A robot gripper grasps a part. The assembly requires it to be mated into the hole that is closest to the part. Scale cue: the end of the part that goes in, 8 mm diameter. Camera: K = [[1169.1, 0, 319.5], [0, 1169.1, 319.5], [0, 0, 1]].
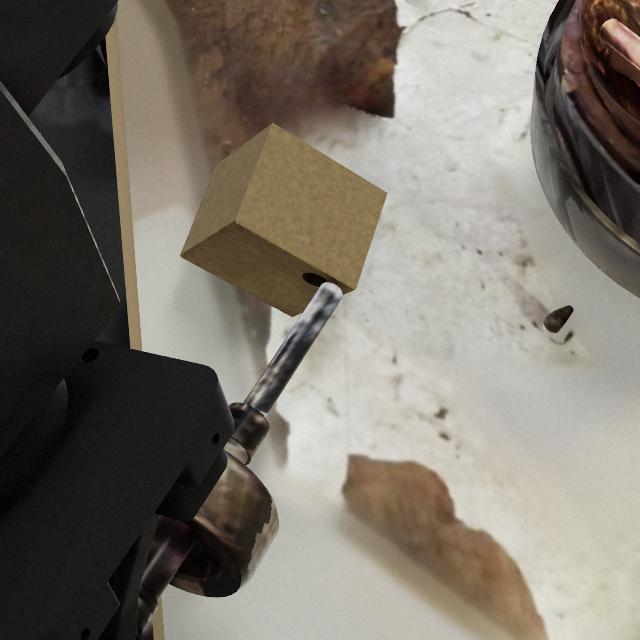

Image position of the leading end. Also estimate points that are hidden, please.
[332, 289]
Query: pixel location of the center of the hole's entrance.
[315, 279]
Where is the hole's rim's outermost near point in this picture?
[317, 274]
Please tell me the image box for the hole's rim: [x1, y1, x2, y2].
[302, 272, 328, 286]
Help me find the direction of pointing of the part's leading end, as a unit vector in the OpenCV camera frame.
[0.43, -0.67, 0.60]
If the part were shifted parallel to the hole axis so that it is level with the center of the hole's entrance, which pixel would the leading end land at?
[334, 284]
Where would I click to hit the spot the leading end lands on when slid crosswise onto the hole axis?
[313, 285]
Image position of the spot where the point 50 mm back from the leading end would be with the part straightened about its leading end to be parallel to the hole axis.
[284, 432]
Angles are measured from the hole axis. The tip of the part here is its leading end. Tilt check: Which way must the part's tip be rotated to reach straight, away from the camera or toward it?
The tip must be rotated 15° toward the camera.
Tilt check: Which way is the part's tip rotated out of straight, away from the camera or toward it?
The tip is rotated 15° away from the camera.
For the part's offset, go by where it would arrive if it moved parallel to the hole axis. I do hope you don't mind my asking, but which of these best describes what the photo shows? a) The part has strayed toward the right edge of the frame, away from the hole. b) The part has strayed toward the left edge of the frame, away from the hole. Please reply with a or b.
a
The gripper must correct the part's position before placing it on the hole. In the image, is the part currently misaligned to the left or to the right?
To the right
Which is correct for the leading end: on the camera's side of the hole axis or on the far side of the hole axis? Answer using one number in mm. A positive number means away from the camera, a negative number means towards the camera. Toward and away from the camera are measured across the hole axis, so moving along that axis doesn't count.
-1.7
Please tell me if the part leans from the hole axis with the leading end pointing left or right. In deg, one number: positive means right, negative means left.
11
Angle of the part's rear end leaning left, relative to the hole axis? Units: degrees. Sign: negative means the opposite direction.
11
